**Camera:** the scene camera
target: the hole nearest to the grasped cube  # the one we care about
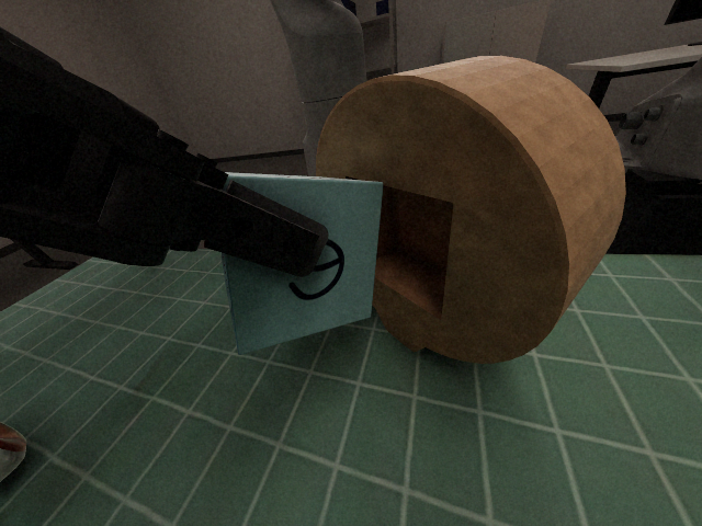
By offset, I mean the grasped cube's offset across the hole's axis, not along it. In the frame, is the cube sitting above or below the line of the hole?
Above

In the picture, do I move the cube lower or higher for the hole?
Move it lower in the picture.

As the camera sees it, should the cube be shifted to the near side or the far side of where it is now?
the near side

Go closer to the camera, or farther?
Closer.

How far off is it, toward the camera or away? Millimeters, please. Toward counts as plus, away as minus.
-17.6 mm

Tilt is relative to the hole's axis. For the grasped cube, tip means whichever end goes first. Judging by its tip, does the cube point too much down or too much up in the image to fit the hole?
down

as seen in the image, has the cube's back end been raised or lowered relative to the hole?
it's been raised.

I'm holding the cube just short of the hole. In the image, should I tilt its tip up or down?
Up

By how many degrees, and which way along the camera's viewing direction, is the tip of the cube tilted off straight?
5.5° away from the camera

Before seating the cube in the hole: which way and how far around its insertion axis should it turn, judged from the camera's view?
clockwise 7.6°

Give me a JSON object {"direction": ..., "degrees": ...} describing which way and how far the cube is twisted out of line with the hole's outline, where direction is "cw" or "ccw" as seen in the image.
{"direction": "ccw", "degrees": 7.6}
